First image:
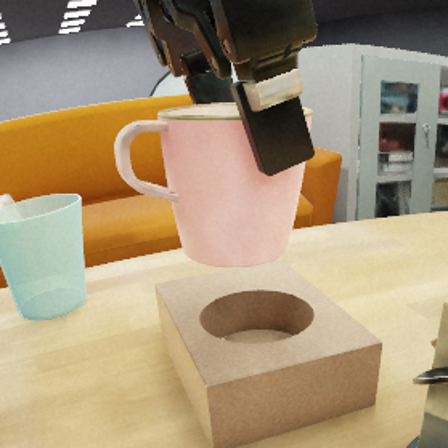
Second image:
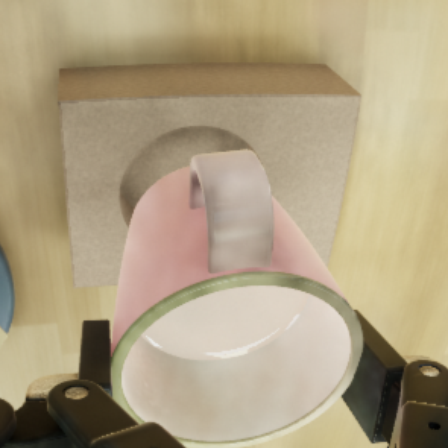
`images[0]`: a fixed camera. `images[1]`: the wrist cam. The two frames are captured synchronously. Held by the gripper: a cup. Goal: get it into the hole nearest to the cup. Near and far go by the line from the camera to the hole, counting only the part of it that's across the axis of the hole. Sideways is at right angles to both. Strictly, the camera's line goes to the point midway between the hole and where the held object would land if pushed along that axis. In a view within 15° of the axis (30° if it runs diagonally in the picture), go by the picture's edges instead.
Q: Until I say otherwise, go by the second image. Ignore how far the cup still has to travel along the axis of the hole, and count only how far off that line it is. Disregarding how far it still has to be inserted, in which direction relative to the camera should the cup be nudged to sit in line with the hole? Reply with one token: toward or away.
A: away
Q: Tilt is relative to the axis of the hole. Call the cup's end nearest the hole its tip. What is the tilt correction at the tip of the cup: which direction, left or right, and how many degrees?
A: Left, 2.9°
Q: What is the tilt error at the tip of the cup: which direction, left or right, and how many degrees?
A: Right, 2.9°
